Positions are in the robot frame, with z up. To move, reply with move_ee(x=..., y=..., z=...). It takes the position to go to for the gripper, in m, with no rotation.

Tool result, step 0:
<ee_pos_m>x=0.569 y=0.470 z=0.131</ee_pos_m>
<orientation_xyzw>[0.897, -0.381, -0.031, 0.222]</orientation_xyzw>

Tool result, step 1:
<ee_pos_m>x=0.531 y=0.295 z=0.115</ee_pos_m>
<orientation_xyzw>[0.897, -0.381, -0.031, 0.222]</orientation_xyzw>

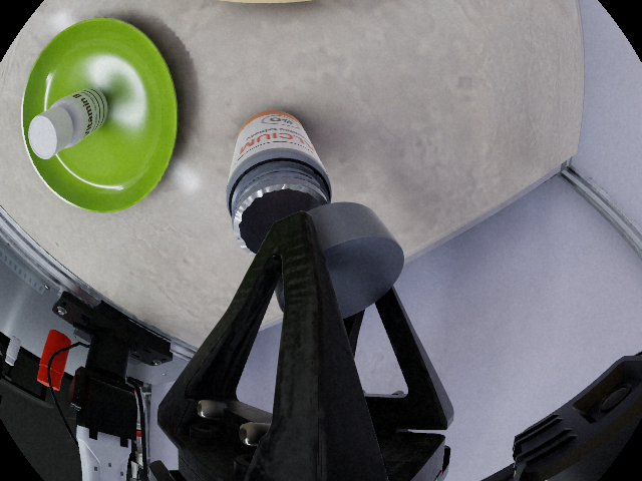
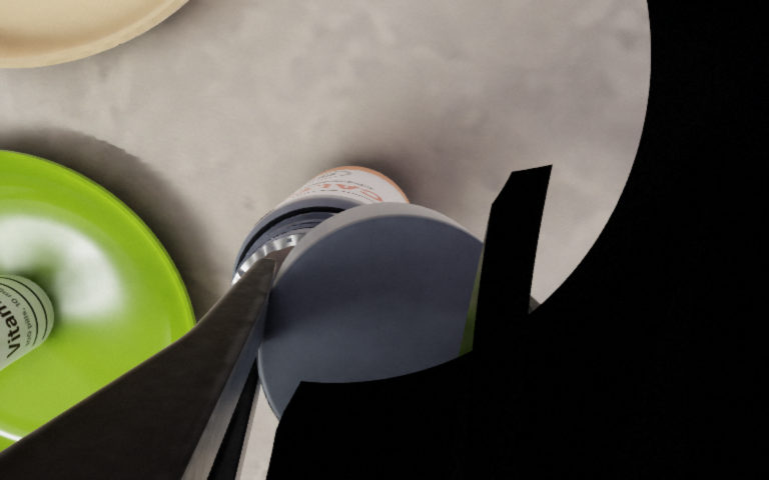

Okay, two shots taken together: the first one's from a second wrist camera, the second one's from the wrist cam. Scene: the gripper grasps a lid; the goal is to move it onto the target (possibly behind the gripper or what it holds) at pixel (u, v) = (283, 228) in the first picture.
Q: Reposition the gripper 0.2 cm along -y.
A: move_ee(x=0.531, y=0.293, z=0.115)

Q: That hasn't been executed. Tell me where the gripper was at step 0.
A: x=0.569 y=0.470 z=0.131

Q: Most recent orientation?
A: [0.897, -0.381, -0.031, 0.222]
